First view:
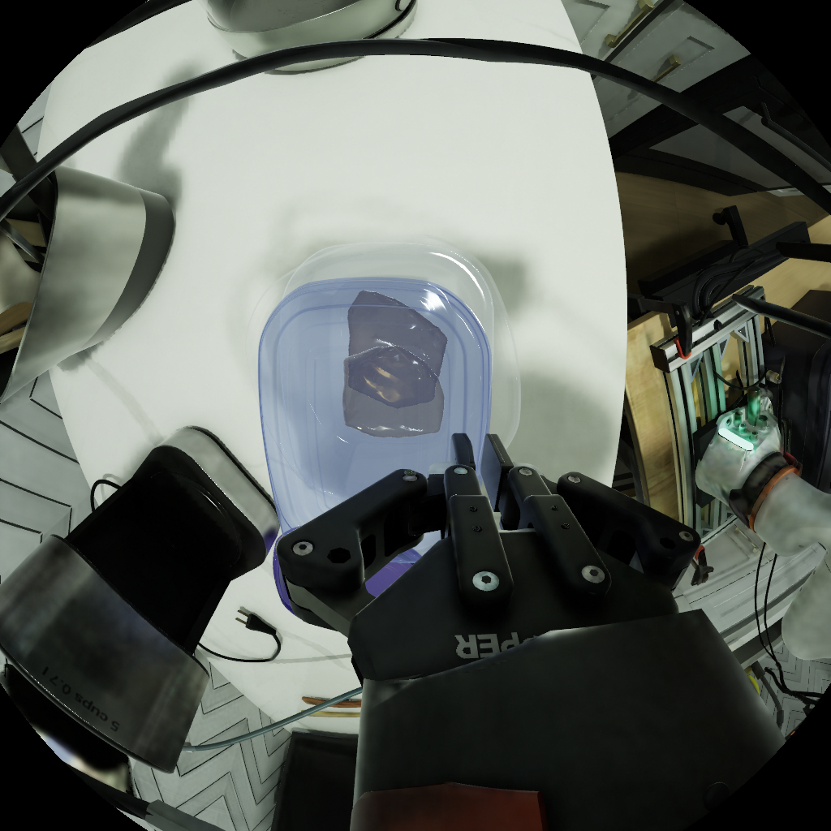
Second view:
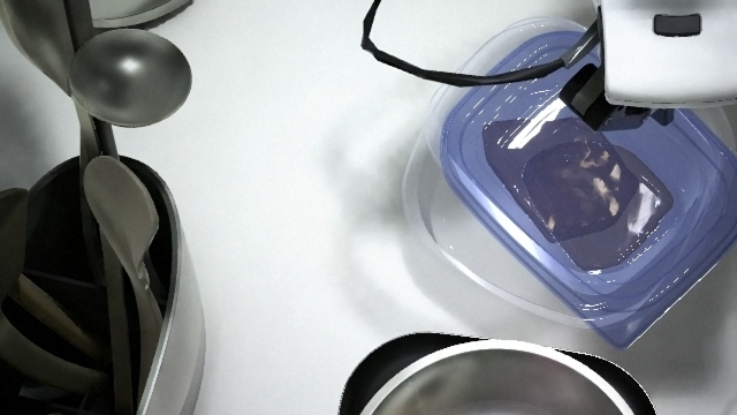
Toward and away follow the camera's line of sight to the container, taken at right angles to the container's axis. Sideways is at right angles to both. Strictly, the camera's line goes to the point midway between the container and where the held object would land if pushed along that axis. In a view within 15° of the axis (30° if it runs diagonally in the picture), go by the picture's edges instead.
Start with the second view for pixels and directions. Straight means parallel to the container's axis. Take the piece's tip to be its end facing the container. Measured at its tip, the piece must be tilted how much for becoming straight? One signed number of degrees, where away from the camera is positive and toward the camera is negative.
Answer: -2°
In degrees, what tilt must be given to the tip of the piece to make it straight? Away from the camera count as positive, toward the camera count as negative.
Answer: -2°
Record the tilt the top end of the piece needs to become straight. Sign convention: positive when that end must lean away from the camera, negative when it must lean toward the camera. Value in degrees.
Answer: 2°
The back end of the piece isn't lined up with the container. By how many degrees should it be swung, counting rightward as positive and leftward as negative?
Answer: +4°
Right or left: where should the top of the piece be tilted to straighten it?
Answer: right
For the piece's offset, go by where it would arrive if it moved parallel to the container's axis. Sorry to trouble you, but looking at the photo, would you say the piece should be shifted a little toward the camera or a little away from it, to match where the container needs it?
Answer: away
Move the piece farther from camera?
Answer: Yes
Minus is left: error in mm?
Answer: 12 mm
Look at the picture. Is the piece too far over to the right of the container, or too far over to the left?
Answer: right
